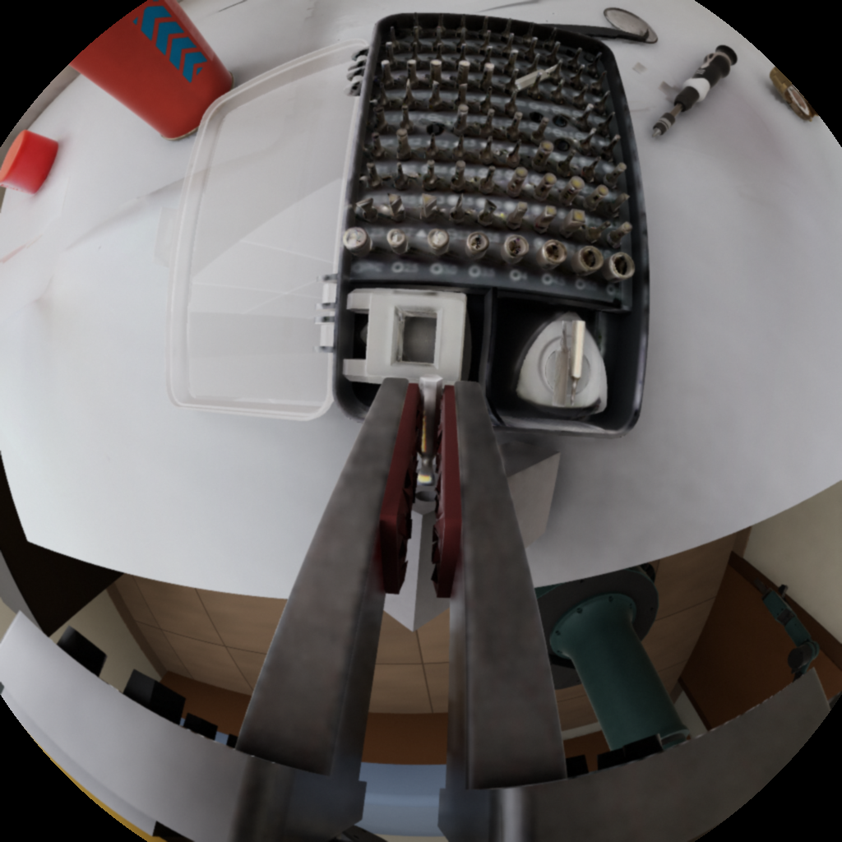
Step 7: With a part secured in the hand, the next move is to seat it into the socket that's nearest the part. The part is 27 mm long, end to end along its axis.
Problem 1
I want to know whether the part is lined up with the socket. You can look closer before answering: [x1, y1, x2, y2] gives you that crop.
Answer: [300, 380, 470, 550]
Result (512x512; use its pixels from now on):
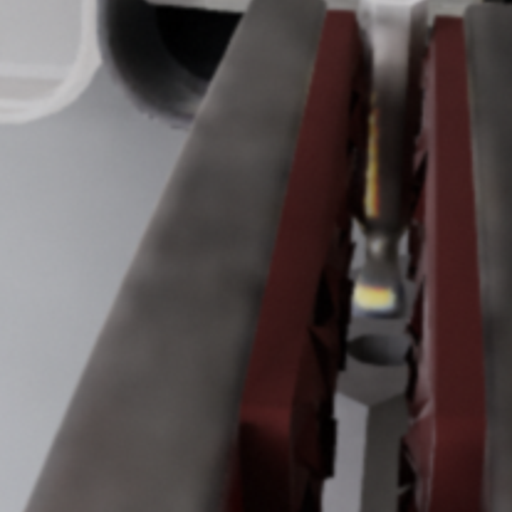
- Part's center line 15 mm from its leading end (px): (387, 152)
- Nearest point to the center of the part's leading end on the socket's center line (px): (386, 314)
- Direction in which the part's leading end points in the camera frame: [-0.03, 0.88, 0.48]
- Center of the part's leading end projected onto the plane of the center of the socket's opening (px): (376, 351)
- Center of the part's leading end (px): (378, 315)

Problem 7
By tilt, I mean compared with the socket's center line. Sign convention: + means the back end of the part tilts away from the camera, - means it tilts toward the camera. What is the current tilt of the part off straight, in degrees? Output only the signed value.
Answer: -16.8

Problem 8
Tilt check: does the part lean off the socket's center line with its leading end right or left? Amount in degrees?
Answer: Right, 1.0°
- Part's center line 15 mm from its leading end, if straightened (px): (392, 131)
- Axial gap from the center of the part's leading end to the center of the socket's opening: 3.1 mm

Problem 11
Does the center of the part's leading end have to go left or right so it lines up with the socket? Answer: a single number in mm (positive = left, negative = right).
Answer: -0.6
